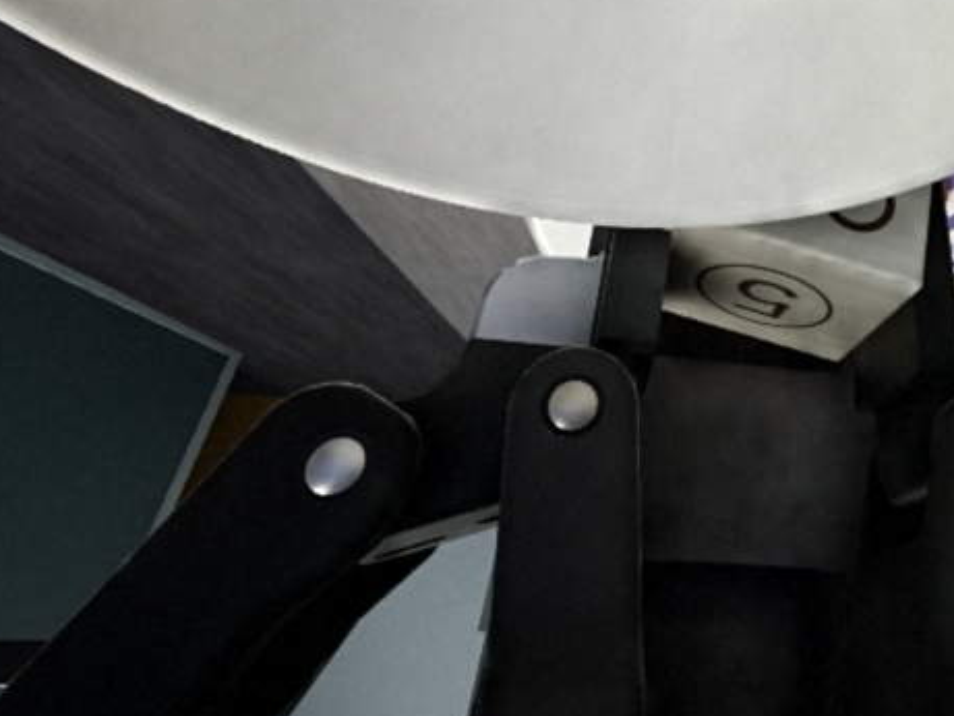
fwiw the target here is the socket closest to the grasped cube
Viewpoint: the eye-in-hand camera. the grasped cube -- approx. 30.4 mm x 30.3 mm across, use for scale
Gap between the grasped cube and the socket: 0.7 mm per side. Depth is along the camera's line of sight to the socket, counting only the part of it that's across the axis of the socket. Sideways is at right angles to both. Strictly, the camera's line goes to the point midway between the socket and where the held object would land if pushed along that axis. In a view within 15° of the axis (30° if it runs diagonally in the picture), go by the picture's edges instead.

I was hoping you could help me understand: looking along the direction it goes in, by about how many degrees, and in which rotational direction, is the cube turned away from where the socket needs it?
10° clockwise

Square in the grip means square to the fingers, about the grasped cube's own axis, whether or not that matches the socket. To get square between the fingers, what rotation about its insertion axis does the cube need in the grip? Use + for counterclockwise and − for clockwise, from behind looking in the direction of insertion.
10°

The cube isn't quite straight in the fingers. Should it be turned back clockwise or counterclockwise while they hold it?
It should be turned back counterclockwise, 10 degrees.
